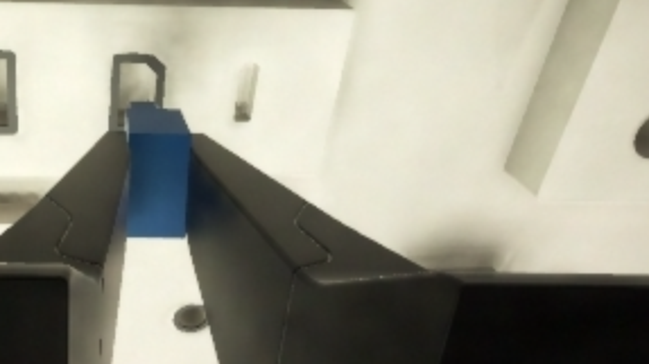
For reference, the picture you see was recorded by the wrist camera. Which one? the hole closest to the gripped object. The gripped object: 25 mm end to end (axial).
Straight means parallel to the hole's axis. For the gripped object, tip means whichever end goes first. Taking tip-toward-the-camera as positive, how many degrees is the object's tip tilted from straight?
-12 degrees
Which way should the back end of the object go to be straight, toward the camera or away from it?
Away from the camera, by 12°.
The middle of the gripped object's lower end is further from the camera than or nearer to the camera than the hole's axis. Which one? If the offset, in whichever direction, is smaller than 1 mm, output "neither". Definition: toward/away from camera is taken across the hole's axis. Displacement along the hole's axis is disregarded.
further
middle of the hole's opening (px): [137, 95]
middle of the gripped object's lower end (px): [147, 137]
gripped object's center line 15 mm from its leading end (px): [152, 164]
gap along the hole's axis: 17 mm
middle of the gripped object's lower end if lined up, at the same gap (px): [145, 128]
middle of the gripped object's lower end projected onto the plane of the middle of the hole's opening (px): [138, 103]
